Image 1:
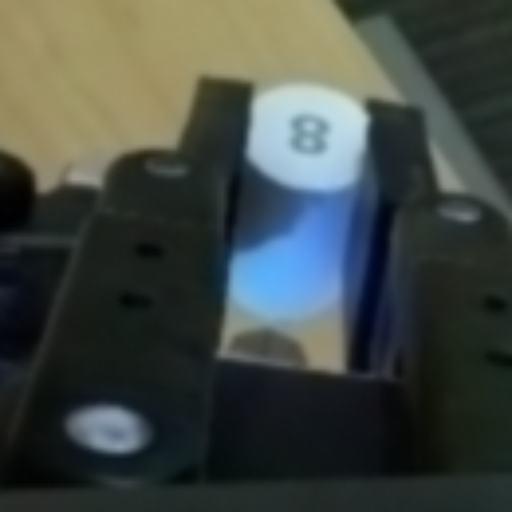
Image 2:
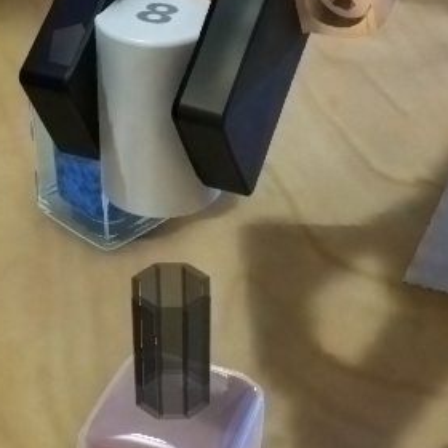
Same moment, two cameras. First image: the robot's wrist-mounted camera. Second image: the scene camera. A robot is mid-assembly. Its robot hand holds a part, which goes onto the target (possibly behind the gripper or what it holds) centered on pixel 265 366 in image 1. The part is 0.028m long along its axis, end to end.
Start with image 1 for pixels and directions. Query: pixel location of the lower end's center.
(282, 264)
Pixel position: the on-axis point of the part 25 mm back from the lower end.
(306, 147)
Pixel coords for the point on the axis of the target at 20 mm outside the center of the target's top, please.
(279, 288)
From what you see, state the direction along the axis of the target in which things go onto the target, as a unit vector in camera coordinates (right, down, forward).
[-0.08, 0.62, 0.78]
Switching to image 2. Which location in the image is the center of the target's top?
(170, 286)
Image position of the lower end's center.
(162, 185)
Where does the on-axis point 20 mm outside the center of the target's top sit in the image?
(169, 182)
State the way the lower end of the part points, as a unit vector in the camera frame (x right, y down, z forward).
[-0.05, 0.77, 0.63]
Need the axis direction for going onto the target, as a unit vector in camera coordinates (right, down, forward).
[-0.06, 0.76, 0.65]
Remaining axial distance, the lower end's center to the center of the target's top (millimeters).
21.5 mm
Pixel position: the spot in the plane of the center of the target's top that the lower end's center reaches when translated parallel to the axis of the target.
(163, 297)
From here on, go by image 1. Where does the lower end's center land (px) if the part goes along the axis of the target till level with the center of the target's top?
(266, 348)
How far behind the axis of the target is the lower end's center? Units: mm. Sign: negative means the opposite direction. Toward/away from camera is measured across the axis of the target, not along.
3.0
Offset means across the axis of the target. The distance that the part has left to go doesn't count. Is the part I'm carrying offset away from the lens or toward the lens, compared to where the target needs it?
It's offset away from the lens.
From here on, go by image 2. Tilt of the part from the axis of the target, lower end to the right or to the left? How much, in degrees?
Right, 0.4°
